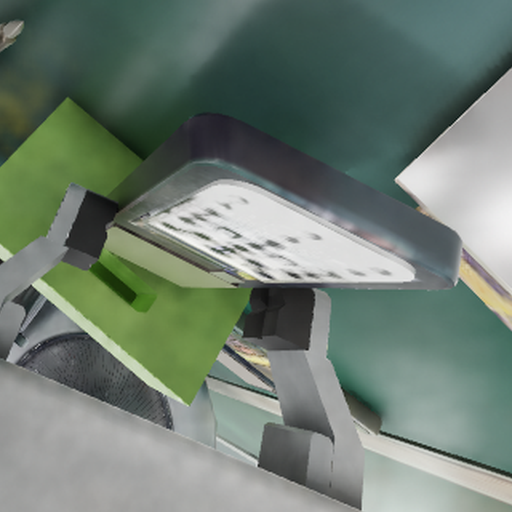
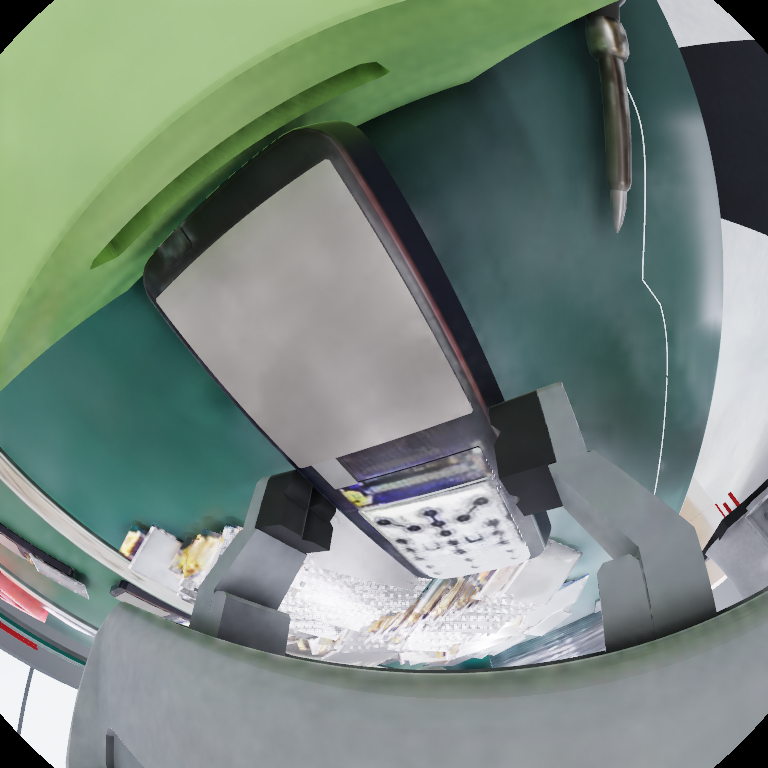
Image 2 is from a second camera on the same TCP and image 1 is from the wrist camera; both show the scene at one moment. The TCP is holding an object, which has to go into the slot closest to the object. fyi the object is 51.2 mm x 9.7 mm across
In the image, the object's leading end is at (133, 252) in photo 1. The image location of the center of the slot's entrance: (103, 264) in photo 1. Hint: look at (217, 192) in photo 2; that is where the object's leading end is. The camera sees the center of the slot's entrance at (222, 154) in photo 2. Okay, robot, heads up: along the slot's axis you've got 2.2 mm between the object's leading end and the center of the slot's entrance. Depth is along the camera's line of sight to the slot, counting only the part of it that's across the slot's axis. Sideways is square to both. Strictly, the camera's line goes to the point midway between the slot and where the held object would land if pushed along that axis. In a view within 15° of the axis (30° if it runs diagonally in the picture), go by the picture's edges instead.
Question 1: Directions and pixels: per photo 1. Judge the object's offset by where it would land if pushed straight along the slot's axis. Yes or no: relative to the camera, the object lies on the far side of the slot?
Yes

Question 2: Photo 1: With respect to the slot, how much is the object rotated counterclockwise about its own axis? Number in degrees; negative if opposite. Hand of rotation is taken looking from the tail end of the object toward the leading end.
13.7

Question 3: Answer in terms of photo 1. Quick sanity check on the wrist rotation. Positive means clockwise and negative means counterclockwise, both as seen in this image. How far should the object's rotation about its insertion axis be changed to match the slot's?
13.7°

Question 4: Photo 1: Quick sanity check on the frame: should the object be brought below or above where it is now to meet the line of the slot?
Below

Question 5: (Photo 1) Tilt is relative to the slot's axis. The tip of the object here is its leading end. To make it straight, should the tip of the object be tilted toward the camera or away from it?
The tip should be tilted 3.8° toward the camera.

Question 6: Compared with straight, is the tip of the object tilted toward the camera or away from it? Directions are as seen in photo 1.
The tip is tilted 3.8° away from the camera.

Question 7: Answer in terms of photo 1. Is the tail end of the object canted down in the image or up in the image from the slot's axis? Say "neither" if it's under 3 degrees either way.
neither
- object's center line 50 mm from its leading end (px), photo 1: (172, 241)
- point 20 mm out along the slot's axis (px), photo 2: (295, 267)
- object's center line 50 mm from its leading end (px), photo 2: (366, 403)
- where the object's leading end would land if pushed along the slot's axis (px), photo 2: (211, 183)
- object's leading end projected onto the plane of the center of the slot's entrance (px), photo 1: (131, 252)
